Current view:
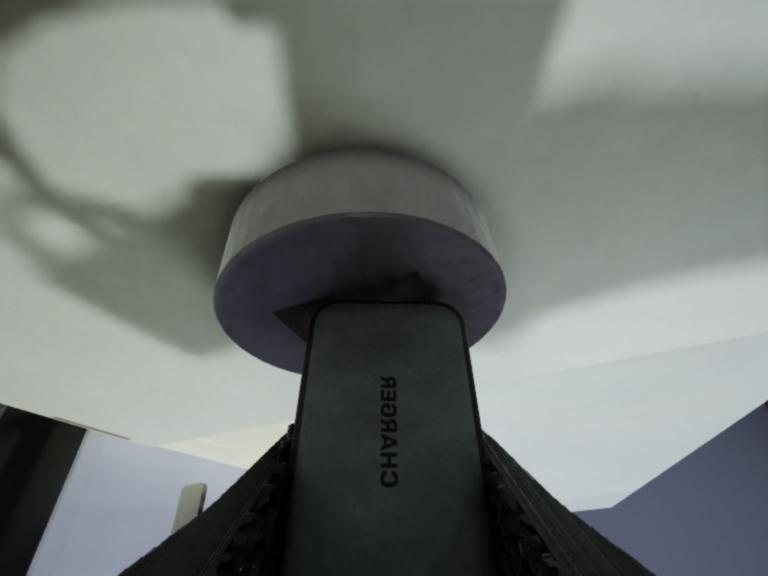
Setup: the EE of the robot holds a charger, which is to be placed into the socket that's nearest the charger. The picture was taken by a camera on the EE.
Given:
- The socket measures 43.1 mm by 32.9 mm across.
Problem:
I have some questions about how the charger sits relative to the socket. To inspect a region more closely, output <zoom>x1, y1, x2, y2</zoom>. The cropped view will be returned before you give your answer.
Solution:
<zoom>140, 126, 590, 576</zoom>
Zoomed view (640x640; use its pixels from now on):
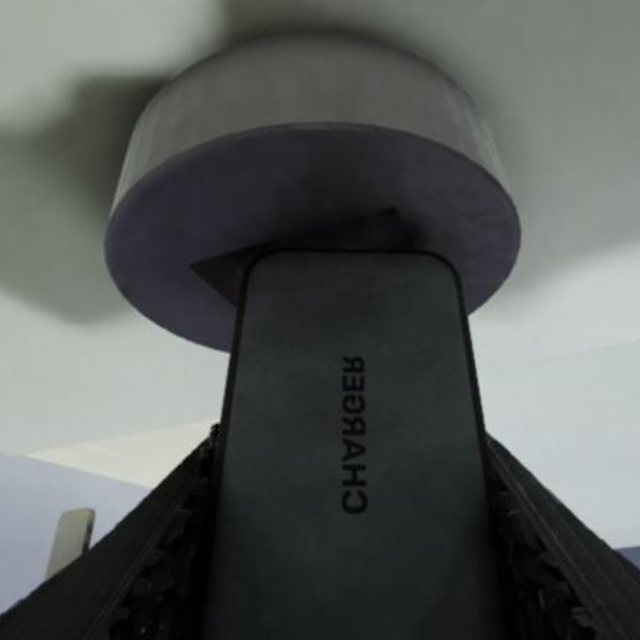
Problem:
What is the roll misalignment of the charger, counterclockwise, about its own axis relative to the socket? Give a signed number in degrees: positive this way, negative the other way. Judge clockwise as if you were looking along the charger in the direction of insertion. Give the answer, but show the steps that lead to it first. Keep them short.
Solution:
Across its leading end, its midline runs from (269, 285) to (429, 287)
Matched to the socket, that would run from (277, 300) to (428, 271)
So it's rolled about 22° clockwise
So: -22
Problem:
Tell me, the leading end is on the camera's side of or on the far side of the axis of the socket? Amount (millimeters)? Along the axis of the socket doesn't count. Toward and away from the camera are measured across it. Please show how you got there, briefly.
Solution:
Leading end at (349, 286), socket at (318, 278)
Gap along the axis ≈ 2.5 mm
Pushed straight in, it lands at (348, 276)
Its miss has a component of 0.1 px towards the camera
Scale that way ≈ 2.56 px/mm
Offset = 0.1 / 2.56 = 0.0 mm
So: 0.0 mm
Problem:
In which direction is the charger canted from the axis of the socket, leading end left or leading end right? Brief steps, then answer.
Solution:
Leading end at (349, 286)
50 mm back along its center line: (350, 570)
If it were straight, that would be at (373, 569)
The difference has a component of 22.6 px left
At about 6.61 px/mm, that's 22.6 / 6.61 = 3.4 mm
Its rear end leans asin(3.4 / 50) = 4° that way, so its leading end points right
So: Right
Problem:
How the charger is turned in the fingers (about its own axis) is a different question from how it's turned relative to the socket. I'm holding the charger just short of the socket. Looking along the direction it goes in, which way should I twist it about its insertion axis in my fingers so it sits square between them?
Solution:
Counterclockwise
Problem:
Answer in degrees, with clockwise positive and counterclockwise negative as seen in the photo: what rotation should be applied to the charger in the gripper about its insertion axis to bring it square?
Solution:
-2°
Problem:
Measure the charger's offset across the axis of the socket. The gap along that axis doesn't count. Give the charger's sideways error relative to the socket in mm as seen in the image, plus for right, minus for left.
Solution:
+6.4 mm
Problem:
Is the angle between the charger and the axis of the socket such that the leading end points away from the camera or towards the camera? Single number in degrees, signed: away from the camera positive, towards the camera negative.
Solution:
0
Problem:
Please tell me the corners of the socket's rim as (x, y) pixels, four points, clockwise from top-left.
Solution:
(186, 264), (394, 204), (435, 291), (263, 332)
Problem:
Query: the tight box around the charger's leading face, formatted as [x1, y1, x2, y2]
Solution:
[262, 244, 441, 320]
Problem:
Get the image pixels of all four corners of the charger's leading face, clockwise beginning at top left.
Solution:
(262, 244), (441, 247), (420, 320), (274, 318)
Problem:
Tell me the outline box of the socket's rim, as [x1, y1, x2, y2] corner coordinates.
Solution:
[186, 204, 435, 332]
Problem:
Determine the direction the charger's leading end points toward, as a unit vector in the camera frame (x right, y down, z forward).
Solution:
[0.00, -0.79, 0.61]
